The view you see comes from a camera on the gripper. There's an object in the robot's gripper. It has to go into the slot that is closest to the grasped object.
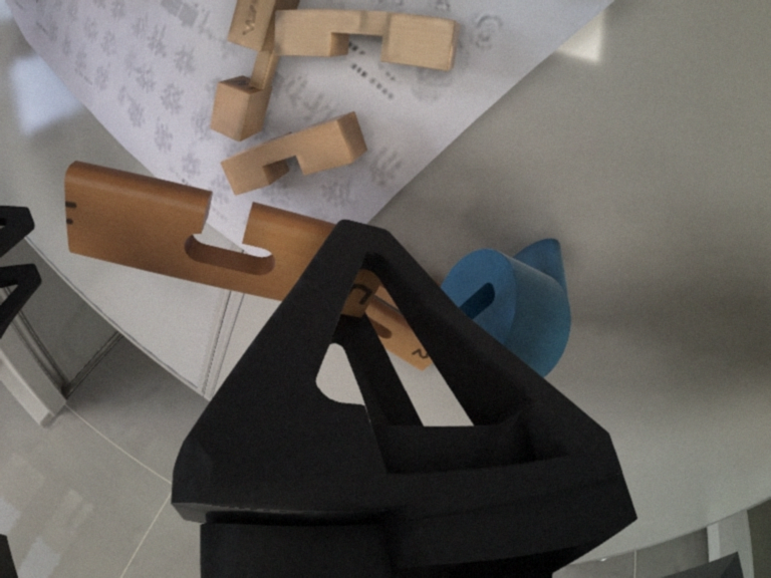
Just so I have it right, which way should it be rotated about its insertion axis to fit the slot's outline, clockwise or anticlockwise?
Clockwise
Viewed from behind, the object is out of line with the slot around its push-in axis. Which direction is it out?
Counterclockwise
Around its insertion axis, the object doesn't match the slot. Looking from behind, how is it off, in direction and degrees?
Counter-clockwise by 10.9°
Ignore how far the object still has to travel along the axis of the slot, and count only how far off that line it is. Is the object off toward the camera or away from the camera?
toward the camera
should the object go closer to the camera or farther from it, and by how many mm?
farther from the camera, 4.8 mm
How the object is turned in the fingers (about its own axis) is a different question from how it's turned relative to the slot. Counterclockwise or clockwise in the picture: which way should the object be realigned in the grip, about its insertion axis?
clockwise
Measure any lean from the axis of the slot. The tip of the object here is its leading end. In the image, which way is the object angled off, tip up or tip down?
Tip up
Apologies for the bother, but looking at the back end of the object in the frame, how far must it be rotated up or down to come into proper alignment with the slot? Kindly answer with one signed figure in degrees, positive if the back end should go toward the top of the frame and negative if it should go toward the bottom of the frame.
+3.9°
